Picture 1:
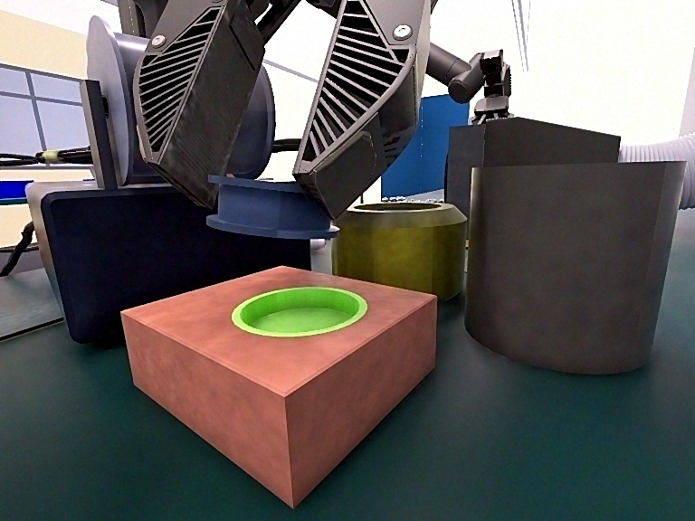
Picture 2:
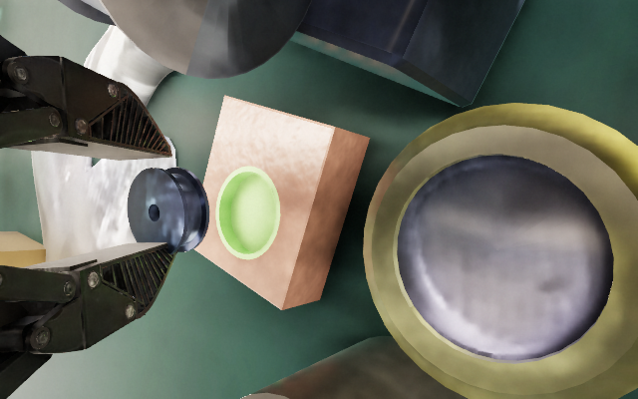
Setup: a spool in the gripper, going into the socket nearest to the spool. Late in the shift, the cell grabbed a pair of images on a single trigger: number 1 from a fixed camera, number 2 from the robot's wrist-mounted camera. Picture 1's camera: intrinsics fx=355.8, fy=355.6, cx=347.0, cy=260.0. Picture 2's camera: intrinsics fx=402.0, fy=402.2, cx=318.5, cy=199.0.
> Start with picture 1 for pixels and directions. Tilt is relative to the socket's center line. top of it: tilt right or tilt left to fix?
left
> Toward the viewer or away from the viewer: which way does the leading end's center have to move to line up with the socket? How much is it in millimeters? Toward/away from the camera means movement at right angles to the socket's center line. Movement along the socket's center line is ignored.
away, 10 mm
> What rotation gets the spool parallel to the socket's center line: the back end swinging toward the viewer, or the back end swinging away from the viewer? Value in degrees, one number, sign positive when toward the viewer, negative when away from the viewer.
1.3
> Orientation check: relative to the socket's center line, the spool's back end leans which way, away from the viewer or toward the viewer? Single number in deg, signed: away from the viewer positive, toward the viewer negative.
1.3
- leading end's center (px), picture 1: (275, 228)
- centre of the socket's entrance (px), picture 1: (301, 307)
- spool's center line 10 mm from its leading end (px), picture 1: (277, 196)
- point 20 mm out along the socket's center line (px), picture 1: (297, 254)
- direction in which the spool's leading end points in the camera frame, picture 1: [-0.11, 0.98, 0.19]
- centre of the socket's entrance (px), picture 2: (245, 212)
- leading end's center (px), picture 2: (179, 209)
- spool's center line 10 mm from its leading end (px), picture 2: (162, 211)
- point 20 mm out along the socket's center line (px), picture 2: (214, 212)
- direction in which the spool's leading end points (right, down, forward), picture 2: [0.53, -0.08, 0.85]
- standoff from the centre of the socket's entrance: 31 mm
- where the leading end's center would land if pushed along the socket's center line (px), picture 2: (230, 210)
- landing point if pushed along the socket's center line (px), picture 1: (282, 319)
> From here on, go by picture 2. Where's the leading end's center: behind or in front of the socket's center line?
behind
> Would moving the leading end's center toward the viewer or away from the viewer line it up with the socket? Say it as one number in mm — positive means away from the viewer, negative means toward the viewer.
-12
